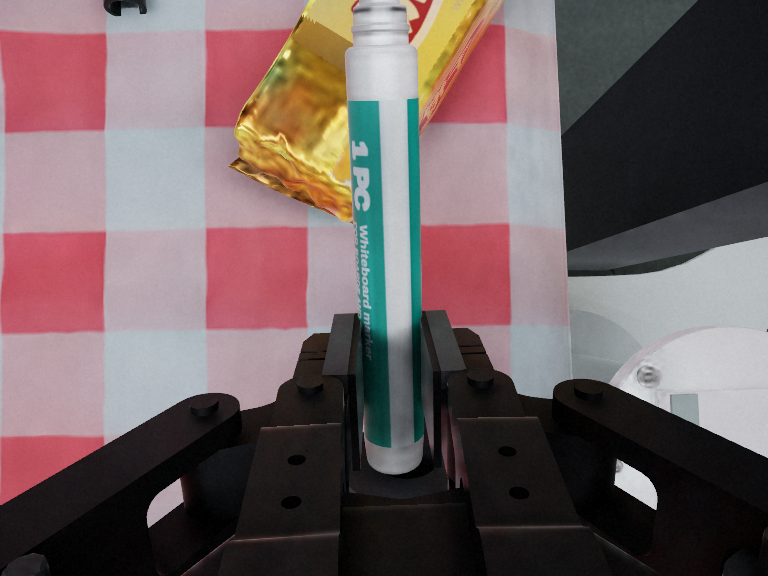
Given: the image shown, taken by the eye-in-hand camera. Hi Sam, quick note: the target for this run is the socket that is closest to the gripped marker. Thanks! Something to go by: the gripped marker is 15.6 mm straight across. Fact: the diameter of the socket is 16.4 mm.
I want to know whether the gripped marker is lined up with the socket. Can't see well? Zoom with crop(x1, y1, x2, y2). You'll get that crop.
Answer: crop(230, 240, 530, 540)
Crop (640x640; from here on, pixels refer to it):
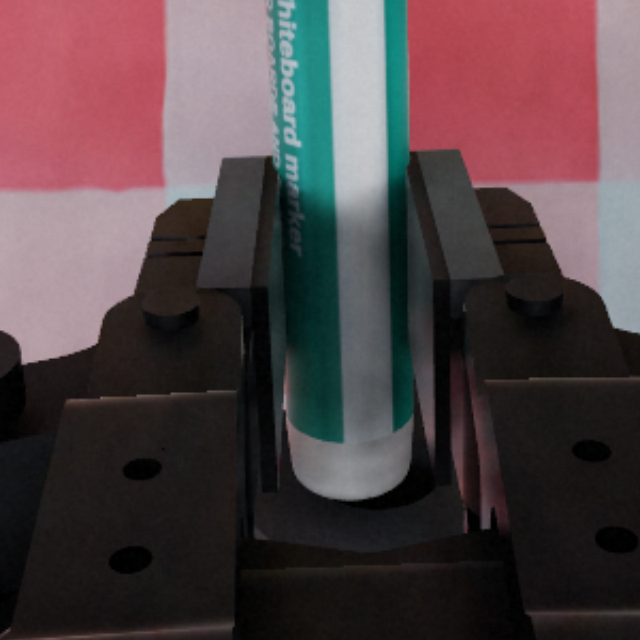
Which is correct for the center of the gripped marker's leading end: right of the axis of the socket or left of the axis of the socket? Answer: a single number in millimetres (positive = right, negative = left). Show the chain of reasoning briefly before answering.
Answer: Leading end at (351, 469), socket at (377, 468)
Gap along the axis ≈ 2.2 mm
Pushed straight in, it lands at (351, 484)
Its miss has a component of 25.3 px left
Scale that way ≈ 7.98 px/mm
Offset = 25.3 / 7.98 = 3.2 mm
Answer: -3.2
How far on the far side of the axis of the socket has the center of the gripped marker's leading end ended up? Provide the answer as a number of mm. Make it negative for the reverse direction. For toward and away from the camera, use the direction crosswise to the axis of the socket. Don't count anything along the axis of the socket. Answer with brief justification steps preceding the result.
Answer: Leading end at (351, 469), socket at (377, 468)
Gap along the axis ≈ 2.2 mm
Pushed straight in, it lands at (351, 484)
Its miss has a component of 16.3 px closer to the camera
Scale that way ≈ 4.89 px/mm
Offset = 16.3 / 4.89 = 3.3 mm
Answer: -3.3
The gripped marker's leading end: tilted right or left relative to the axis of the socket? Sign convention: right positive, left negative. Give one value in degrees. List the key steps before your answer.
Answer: Leading end at (351, 469)
50 mm back along its center line: (339, 85)
If it were straight, that would be at (344, 89)
The difference has a component of 5.6 px left
At about 9.01 px/mm, that's 5.6 / 9.01 = 0.6 mm
Its rear end leans asin(0.6 / 50) = 1° that way, so its leading end points right
Answer: 1
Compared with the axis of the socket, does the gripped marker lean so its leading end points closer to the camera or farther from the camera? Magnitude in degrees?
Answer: closer, 2°
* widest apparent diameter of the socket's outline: 129 px
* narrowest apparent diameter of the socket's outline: 78 px
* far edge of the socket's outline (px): (375, 430)
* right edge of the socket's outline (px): (442, 467)
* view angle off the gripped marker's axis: 56°
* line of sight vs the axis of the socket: 54°
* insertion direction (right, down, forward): [0.02, 0.94, 0.35]
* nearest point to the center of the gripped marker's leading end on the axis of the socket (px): (376, 453)
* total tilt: 2°
